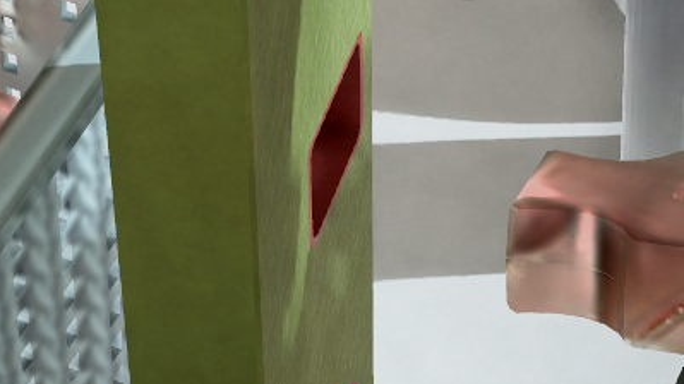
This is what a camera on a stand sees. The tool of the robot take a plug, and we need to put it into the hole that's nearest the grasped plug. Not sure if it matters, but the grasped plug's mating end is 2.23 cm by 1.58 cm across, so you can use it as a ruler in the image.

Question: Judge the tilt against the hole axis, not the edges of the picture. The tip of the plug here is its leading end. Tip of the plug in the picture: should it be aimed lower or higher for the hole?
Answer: higher
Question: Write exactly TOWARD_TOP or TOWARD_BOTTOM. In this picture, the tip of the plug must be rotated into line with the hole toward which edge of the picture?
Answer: TOWARD_TOP
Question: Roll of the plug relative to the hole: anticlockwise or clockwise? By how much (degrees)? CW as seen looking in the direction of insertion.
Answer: Clockwise, 20°
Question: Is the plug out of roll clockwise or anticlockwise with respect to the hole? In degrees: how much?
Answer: Clockwise, 20°
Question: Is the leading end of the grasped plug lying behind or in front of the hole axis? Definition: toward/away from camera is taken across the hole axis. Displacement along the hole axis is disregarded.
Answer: In front
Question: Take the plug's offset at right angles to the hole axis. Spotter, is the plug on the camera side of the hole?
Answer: Yes
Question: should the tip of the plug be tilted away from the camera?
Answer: no
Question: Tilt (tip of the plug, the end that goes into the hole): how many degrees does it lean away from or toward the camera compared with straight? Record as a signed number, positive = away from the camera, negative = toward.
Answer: 5°
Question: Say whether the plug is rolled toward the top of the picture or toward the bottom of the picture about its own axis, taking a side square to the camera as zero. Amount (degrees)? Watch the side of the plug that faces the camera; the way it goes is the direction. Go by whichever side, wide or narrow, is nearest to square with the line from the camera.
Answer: Down, 24°
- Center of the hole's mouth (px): (336, 141)
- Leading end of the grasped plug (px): (524, 228)
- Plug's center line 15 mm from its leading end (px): (639, 239)
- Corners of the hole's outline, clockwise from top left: (359, 37), (360, 131), (312, 246), (310, 151)
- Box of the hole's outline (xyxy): [310, 37, 360, 246]
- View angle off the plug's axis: 77°
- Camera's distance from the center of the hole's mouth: 36.6 cm
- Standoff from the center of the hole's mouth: 27.7 mm
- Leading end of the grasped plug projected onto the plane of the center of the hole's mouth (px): (319, 190)
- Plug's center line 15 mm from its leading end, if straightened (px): (638, 250)
